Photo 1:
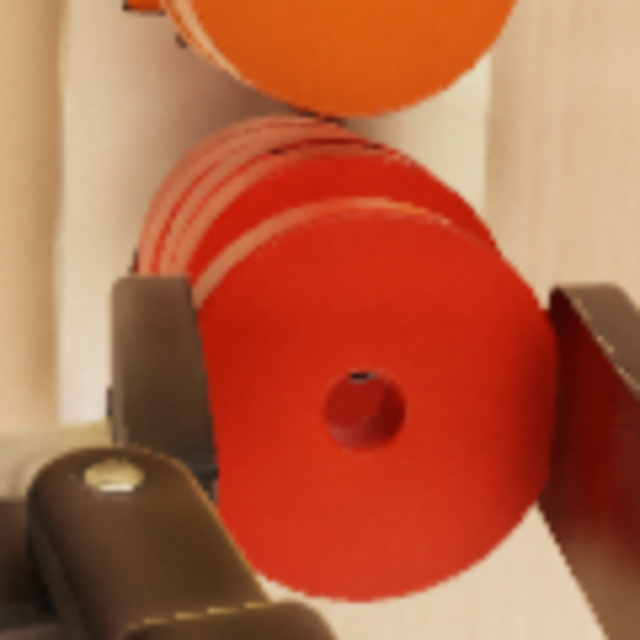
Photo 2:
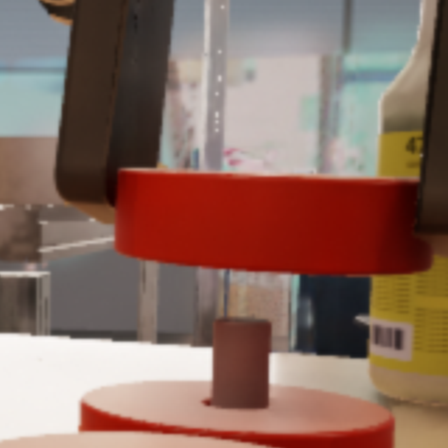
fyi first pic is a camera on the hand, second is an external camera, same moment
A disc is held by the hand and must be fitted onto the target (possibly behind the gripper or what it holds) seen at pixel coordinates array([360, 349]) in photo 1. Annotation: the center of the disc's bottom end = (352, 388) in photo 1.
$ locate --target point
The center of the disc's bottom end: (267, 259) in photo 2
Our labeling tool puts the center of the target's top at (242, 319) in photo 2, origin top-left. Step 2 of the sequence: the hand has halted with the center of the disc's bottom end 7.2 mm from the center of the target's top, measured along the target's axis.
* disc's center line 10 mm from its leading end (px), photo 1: (371, 411)
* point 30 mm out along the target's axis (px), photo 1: (436, 428)
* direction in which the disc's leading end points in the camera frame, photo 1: [-0.10, -0.11, 0.99]
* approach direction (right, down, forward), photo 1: [-0.13, -0.15, 0.98]
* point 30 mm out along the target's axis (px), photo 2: (251, 67)
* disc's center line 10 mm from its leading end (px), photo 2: (272, 176)
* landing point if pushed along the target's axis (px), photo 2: (265, 318)
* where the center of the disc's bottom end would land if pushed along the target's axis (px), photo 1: (337, 370)

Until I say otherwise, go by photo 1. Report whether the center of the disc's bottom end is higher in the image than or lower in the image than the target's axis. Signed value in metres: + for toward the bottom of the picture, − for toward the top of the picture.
0.0021

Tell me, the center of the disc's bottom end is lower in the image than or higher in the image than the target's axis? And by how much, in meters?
0.0021 m lower

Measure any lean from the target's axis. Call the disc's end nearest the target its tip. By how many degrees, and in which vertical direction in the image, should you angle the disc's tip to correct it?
2° up

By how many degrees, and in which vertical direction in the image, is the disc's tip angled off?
2° down

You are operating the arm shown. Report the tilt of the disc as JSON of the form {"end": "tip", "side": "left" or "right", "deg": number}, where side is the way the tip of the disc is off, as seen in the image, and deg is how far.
{"end": "tip", "side": "right", "deg": 2}

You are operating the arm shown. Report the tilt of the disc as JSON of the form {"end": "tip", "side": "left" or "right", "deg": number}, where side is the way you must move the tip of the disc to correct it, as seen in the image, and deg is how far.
{"end": "tip", "side": "left", "deg": 2}

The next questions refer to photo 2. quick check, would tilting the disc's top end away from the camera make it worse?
no

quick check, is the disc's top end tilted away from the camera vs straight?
no
